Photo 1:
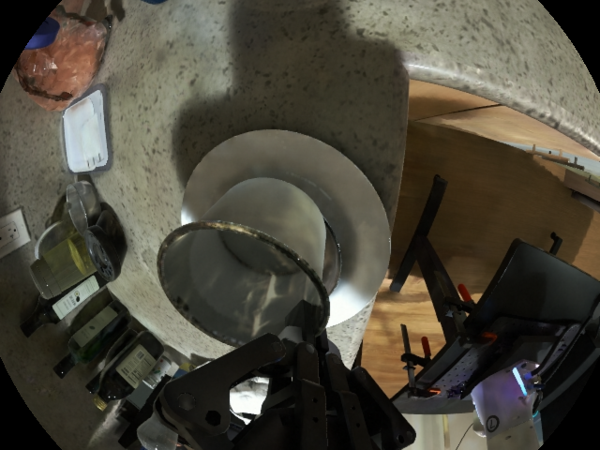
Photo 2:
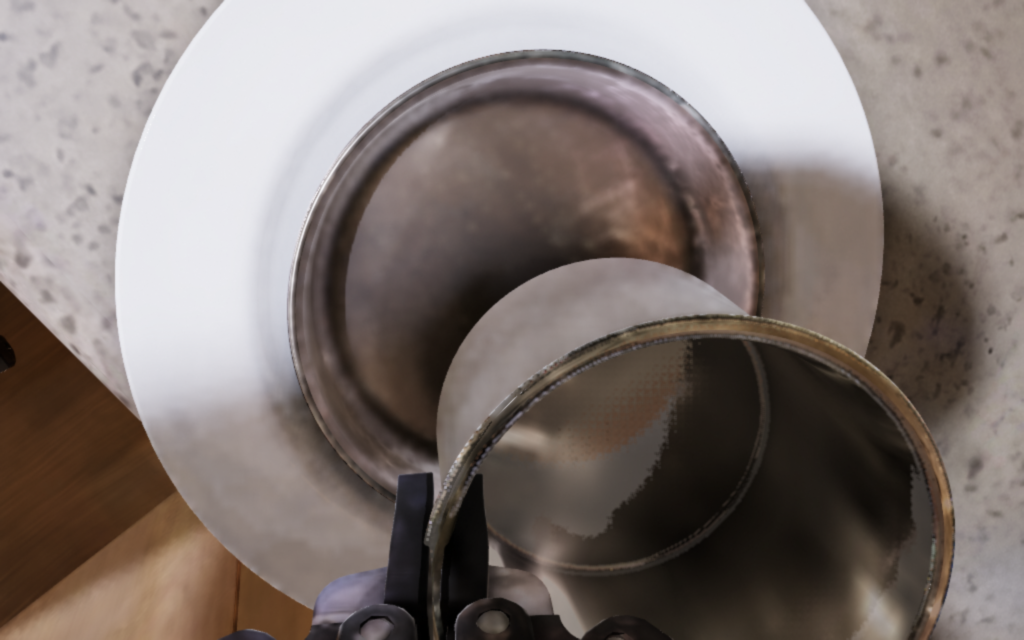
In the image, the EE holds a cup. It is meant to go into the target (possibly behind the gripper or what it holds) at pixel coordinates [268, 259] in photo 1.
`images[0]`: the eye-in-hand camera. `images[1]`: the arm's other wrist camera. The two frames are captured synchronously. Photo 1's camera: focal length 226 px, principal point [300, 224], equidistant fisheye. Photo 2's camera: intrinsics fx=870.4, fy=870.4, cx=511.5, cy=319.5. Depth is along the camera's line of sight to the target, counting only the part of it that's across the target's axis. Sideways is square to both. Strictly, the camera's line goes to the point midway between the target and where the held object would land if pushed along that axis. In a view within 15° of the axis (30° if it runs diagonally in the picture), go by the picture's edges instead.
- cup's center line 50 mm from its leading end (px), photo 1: [250, 271]
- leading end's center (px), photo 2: [606, 422]
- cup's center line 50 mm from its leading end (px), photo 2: [654, 508]
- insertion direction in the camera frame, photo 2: [-0.26, -0.25, 0.93]
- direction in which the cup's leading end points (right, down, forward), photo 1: [0.12, -0.48, 0.87]
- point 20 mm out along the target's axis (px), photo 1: [260, 271]
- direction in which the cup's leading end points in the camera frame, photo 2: [-0.10, -0.25, 0.96]
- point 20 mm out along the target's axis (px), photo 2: [567, 328]

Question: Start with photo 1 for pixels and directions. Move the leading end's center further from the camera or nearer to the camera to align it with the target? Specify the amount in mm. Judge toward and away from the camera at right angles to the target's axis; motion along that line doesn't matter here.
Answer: further, 30.5 mm

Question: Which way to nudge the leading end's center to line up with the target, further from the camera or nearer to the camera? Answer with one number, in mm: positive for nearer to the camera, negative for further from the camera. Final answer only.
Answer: -30.5
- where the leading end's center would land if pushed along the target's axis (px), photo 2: [594, 410]
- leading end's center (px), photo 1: [268, 231]

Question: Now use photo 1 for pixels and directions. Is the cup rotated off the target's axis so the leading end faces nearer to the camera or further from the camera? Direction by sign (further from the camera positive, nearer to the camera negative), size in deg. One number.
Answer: 0

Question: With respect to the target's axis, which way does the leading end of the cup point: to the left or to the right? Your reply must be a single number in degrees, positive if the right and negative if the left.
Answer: -9

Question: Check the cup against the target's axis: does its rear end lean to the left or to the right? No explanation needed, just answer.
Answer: right
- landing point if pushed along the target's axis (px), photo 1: [273, 226]
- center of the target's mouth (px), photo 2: [543, 309]
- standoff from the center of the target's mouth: 9.7 mm
